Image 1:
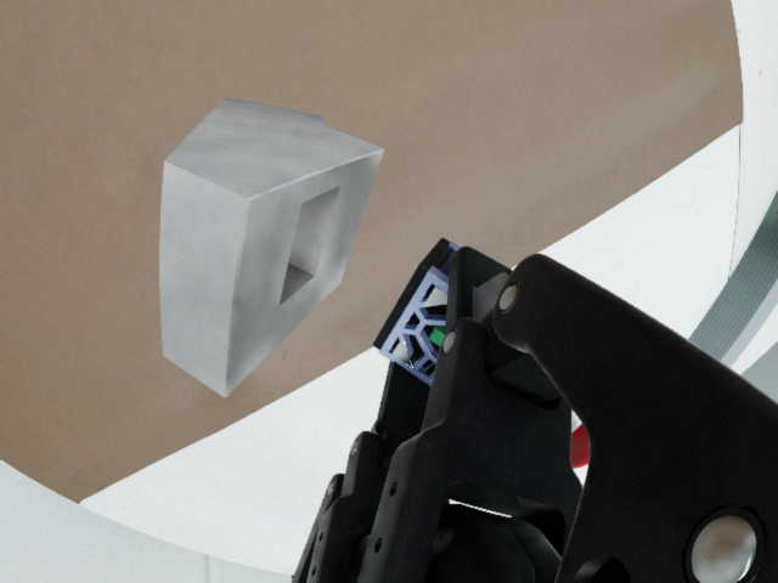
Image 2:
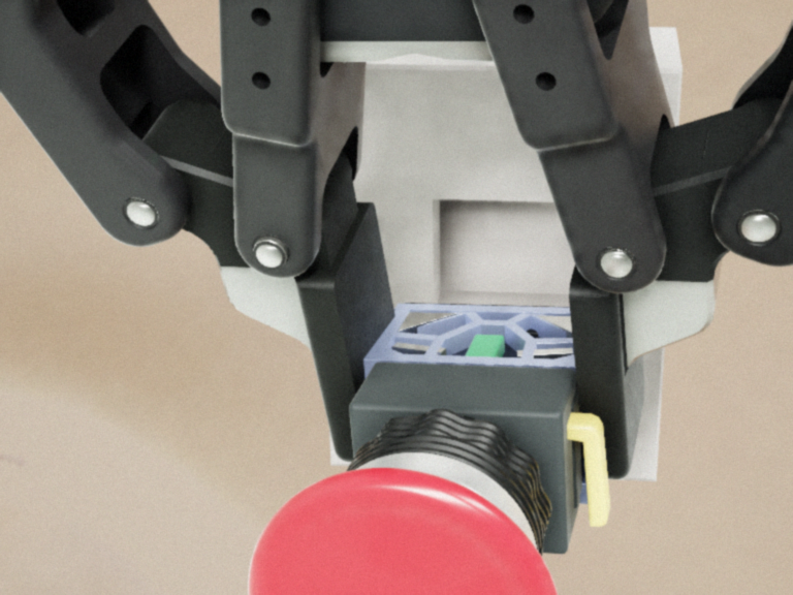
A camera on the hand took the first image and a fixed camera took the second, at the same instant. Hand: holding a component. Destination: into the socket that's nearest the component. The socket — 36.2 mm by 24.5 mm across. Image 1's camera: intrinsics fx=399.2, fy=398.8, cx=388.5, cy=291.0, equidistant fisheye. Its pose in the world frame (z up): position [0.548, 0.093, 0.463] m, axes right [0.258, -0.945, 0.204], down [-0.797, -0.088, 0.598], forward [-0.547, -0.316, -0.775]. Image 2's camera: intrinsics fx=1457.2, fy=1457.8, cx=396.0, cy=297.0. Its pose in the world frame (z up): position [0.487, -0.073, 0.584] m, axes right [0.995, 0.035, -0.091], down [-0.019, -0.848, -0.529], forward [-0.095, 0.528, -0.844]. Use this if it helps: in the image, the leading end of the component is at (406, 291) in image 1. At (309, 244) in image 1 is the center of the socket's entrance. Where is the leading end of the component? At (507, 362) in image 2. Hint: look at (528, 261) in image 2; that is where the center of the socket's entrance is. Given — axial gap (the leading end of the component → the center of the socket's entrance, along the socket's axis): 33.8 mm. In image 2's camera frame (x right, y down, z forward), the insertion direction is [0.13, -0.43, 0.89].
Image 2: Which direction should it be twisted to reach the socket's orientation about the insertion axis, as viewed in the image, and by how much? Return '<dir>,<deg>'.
clockwise,4
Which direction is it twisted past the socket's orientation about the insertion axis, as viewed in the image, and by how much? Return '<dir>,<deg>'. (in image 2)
counterclockwise,4
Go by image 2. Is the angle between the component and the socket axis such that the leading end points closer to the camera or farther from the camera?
Farther
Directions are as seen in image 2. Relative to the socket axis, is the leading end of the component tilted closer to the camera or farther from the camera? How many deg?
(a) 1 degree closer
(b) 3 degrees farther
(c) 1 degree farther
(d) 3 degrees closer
b
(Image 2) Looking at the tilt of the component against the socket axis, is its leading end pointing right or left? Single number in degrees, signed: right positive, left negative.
7
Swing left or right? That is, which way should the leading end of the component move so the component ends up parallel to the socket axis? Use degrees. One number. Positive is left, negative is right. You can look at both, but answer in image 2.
7
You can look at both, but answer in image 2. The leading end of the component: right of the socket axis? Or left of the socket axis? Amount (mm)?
Left, 1.6 mm
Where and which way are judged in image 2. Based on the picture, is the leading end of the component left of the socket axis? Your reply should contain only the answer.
Yes
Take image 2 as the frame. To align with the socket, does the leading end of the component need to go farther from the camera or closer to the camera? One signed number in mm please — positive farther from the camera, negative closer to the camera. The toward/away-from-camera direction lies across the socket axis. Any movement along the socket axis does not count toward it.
-3.7
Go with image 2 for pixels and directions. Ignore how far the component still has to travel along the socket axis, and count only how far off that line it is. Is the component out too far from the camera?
Yes
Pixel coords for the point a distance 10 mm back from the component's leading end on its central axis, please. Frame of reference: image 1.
(433, 309)
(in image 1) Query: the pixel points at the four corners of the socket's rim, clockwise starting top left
(302, 203), (340, 185), (315, 275), (279, 306)
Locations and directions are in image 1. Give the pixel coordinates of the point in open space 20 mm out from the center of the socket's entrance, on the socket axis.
(364, 271)
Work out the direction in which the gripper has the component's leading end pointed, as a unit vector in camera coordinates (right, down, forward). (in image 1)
[-0.83, -0.55, 0.11]
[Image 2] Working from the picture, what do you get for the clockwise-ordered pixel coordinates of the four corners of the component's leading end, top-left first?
(402, 300), (610, 305), (612, 424), (411, 415)
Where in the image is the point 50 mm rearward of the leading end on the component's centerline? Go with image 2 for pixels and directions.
(444, 512)
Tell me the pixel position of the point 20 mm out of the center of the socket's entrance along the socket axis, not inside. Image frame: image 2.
(523, 308)
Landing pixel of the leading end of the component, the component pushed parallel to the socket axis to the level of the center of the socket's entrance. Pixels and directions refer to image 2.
(518, 278)
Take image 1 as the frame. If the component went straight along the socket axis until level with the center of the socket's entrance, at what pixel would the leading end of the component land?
(313, 246)
